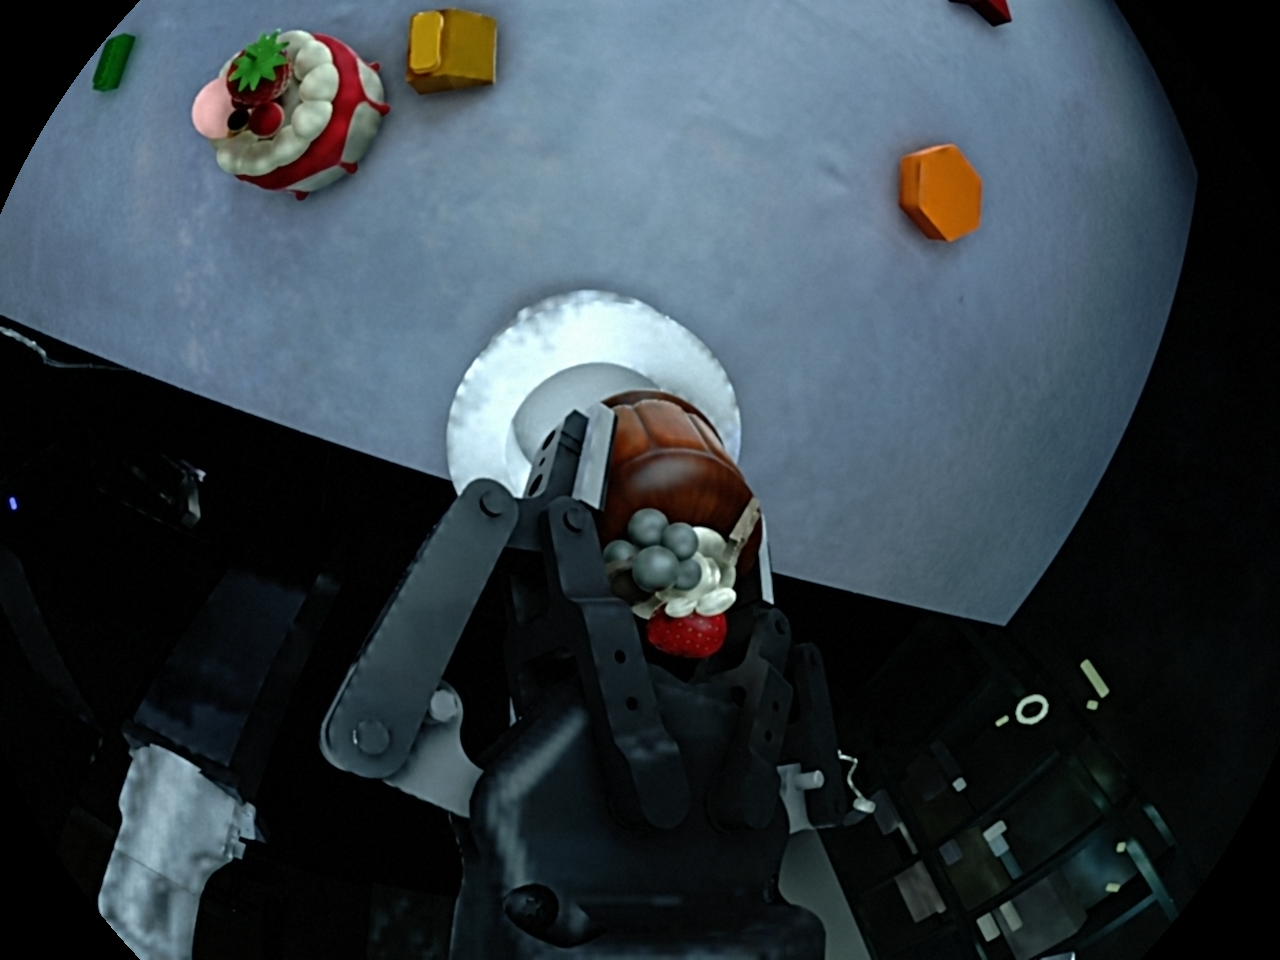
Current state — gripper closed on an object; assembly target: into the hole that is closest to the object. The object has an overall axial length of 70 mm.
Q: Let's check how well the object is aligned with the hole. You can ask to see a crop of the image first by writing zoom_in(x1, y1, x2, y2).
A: zoom_in(450, 210, 920, 680)
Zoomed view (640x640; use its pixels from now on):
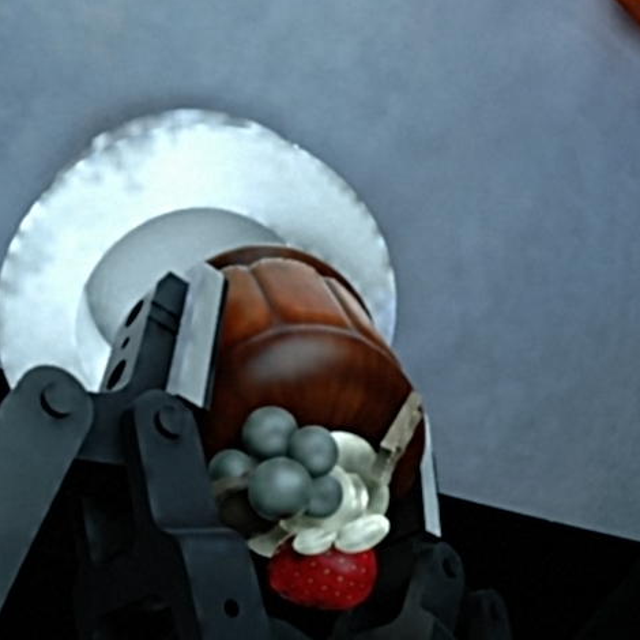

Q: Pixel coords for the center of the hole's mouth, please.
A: (200, 333)

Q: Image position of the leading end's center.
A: (258, 365)

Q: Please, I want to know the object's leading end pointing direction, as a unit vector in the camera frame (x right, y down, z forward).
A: [-0.22, -0.41, 0.89]

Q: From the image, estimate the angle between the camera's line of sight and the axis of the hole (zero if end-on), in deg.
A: 24

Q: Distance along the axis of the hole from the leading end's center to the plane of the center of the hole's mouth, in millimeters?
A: 7.9 mm

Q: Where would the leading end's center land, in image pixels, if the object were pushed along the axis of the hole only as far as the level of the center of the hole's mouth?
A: (253, 352)

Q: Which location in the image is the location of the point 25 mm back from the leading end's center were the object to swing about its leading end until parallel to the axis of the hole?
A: (277, 416)

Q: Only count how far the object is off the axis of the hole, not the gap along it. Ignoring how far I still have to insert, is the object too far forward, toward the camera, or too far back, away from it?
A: It's too far back.

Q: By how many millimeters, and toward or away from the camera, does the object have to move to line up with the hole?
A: 9.6 mm toward the camera.

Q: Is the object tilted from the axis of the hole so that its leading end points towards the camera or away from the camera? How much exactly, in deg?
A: 2° away

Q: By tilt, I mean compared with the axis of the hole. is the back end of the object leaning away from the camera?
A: no

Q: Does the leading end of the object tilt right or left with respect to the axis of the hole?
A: left

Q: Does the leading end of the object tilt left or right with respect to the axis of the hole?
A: left

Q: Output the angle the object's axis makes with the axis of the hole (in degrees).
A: 4
